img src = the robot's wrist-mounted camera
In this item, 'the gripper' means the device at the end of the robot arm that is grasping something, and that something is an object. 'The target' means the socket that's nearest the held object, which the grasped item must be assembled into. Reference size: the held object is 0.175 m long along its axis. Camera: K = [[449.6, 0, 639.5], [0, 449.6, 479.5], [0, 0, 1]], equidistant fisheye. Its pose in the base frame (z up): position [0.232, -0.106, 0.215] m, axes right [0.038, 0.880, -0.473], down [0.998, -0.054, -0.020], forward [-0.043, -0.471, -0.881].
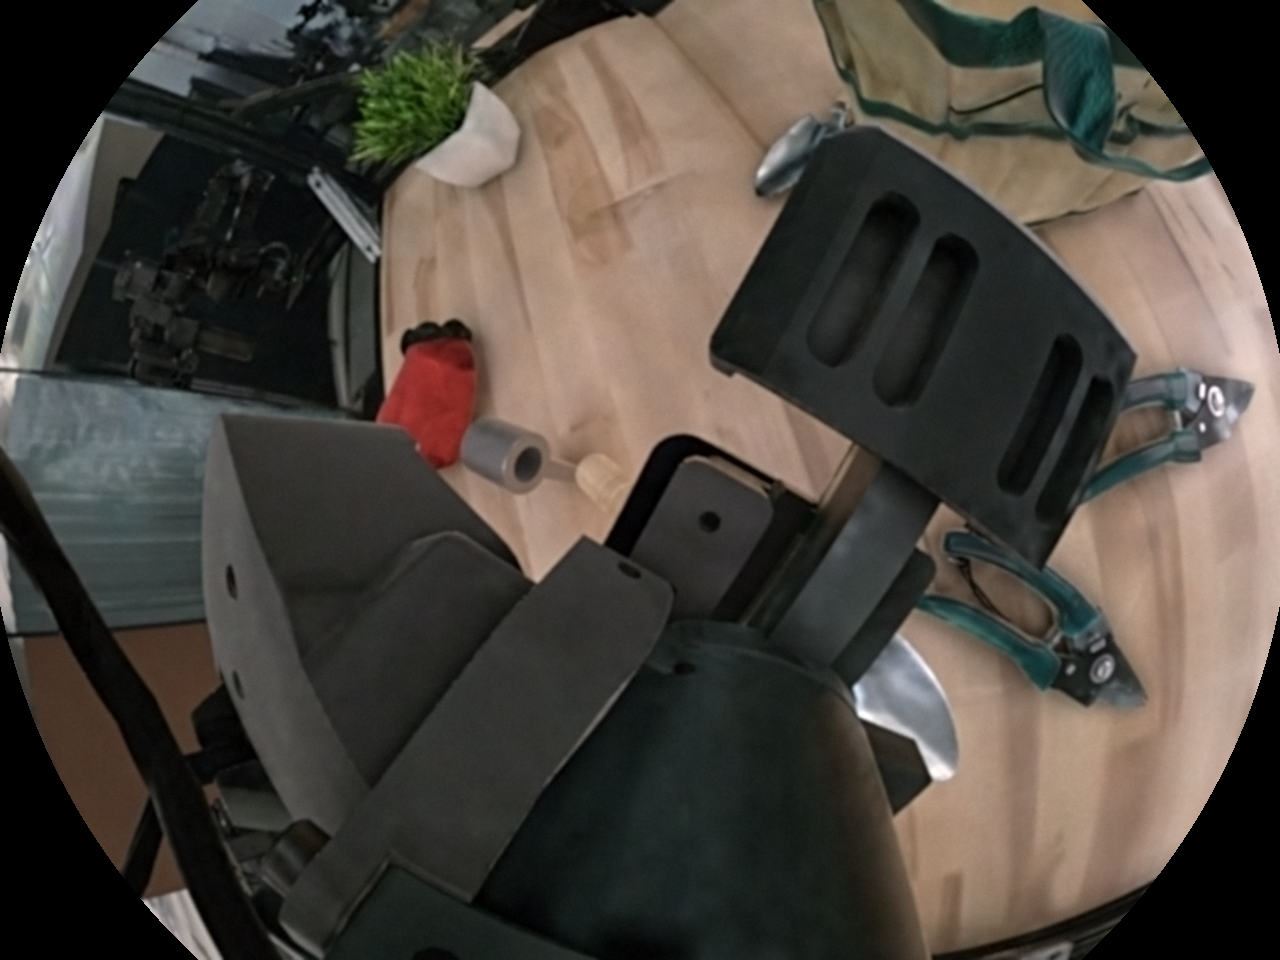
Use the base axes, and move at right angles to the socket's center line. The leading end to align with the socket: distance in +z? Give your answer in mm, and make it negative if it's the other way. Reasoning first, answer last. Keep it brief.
Move down in the image ≈ 9.2 mm, along [0.90, -0.37, 0.21]
Move away from the camera ≈ -1.2 mm, along [0.19, -0.08, -0.98]
z: 9.2 × 0.21 + -1.2 × -0.98 = 3.1 mm
Final answer: 3.1
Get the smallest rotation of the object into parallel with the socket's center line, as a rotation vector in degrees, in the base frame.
[-12, 5, 12]
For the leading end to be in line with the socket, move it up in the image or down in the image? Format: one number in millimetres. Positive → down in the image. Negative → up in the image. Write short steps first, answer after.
Leading end at (588, 467), socket at (528, 464)
Gap along the axis ≈ 30.4 mm
Pushed straight in, it lands at (537, 446)
Its miss has a component of 20.2 px up in the image
Scale that way ≈ 2.19 px/mm
Offset = 20.2 / 2.19 = 9.2 mm
Final answer: 9.2
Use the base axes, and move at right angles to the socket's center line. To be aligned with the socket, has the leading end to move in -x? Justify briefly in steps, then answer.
Move down in the image ≈ 9.2 mm, along [0.90, -0.37, 0.21]
Move away from the camera ≈ -1.2 mm, along [0.19, -0.08, -0.98]
x: 9.2 × 0.9 + -1.2 × 0.19 = 8.1 mm
Final answer: no
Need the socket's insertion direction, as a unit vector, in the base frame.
[-0.38, -0.92, 0.00]
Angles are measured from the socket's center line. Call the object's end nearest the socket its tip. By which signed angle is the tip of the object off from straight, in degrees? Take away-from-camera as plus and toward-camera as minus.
+11°
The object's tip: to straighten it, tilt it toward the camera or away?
Toward, by 11°.
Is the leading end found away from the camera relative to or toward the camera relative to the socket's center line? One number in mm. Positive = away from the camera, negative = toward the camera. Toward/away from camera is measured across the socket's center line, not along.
1.2
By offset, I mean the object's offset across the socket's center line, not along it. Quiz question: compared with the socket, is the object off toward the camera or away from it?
Away from it
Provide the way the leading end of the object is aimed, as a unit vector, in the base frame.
[-0.56, -0.80, -0.23]
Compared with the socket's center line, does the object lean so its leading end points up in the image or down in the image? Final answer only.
up
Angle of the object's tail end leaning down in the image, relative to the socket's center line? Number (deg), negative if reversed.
15
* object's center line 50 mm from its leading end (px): (666, 537)
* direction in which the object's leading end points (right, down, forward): [-0.62, -0.51, 0.60]
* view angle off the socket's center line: 49 degrees
